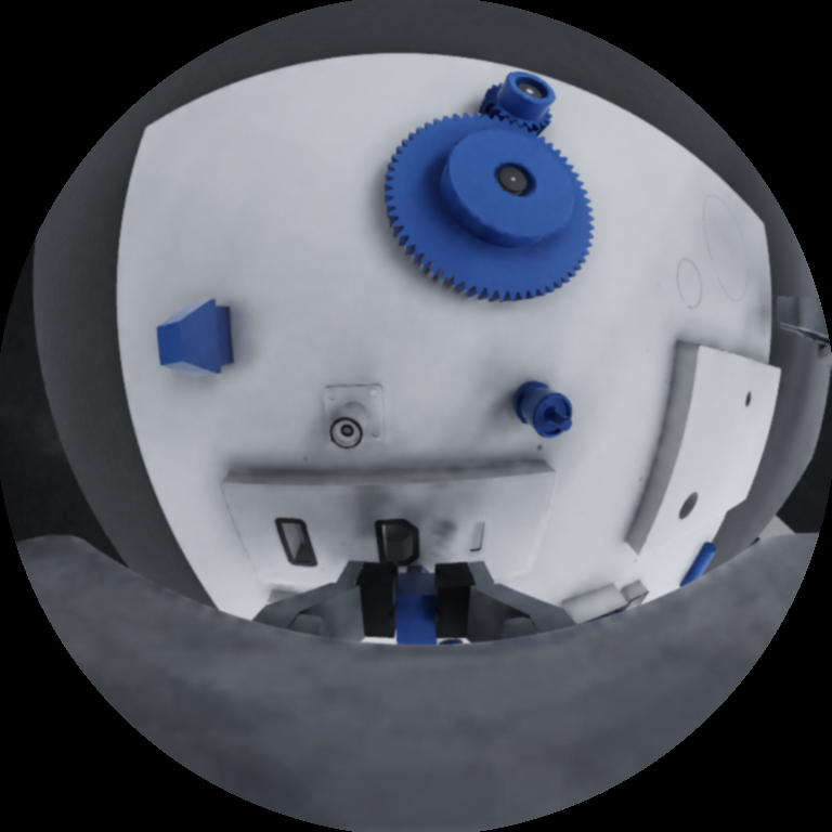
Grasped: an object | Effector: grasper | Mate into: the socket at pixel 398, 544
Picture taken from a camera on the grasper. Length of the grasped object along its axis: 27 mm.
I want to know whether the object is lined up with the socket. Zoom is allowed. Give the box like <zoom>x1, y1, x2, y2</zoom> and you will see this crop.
<zoom>310, 510, 490, 690</zoom>
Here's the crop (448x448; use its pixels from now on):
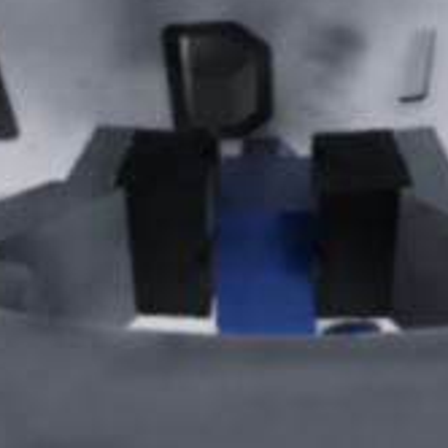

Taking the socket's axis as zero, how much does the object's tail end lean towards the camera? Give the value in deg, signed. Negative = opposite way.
25

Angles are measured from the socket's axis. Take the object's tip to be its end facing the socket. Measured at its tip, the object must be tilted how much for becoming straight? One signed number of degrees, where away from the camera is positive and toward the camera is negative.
-25°

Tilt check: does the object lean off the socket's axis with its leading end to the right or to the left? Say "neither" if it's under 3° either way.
Right

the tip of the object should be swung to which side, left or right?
left

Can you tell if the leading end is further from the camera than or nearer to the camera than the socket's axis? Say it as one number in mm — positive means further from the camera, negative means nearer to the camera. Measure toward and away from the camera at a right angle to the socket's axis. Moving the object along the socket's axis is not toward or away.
19.1

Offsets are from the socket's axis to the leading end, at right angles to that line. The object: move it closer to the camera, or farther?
Closer

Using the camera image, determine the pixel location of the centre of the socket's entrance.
(219, 85)

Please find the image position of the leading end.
(270, 189)

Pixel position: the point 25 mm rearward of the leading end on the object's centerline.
(267, 277)

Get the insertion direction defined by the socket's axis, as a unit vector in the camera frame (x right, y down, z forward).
[-0.07, -0.31, 0.95]

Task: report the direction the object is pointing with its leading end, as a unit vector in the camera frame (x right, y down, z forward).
[0.02, 0.12, 0.99]

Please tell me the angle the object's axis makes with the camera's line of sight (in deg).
27°

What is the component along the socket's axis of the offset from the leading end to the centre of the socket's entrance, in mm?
4.2 mm

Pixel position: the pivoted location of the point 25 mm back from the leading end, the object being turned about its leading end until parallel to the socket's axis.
(285, 330)
